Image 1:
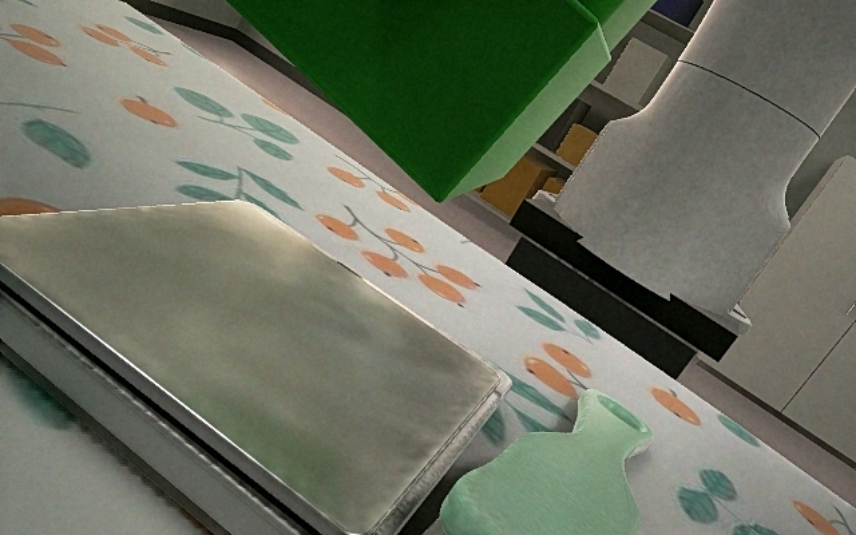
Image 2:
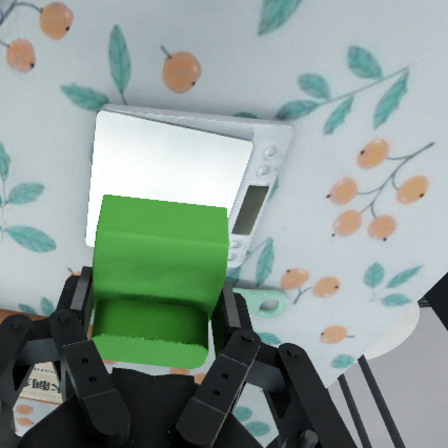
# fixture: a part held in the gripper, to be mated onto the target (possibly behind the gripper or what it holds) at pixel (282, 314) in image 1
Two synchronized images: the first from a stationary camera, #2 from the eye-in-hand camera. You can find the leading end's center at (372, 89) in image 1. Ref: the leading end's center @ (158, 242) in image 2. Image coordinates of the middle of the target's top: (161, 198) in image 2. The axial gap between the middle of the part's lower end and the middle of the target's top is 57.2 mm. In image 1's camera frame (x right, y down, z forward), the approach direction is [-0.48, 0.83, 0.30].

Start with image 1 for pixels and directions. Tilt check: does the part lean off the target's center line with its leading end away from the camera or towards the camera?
away
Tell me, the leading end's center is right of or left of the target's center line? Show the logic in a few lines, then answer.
Leading end at (372, 89), target at (282, 314)
Gap along the axis ≈ 57.2 mm
Pushed straight on, it lands at (264, 304)
Its miss has a component of 20.0 px left
Scale that way ≈ 4.22 px/mm
Offset = 20.0 / 4.22 = 4.7 mm
Answer: left
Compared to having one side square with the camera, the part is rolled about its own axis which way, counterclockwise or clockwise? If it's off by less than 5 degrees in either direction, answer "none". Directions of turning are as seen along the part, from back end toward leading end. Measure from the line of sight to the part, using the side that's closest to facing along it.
clockwise
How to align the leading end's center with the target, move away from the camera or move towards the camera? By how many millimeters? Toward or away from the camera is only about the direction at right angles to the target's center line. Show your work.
Image 1: leading end at (372, 89), target at (282, 314)
Image 2: leading end at (158, 242), target at (161, 198)
Let g be the gap along the axis, d the offset away from image 1's camera, and s the offset to the right in image 1
s ≈ -4.7 mm
In image 1 it looks 51.5 mm out along the axis: 0.9 g + 0.44 d + 0.01 s = 51.5
In image 2 it looks -0.6 mm across the axis (right is positive): 0.97 d + 0.23 s = -0.6
Solving: g = 57.0 mm, d = 0.5 mm
Answer: towards, 0.5 mm
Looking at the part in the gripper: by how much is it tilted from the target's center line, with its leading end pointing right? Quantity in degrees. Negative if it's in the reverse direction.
-11
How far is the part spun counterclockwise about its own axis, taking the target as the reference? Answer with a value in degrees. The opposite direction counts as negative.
4
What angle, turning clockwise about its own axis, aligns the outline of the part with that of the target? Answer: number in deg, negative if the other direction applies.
4
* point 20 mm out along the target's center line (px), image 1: (317, 244)
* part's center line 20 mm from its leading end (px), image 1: (431, 13)
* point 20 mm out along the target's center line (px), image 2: (160, 214)
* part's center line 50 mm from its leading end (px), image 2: (152, 319)
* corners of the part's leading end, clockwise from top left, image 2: (103, 193), (227, 207), (203, 282), (103, 270)
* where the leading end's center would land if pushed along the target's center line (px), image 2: (160, 192)
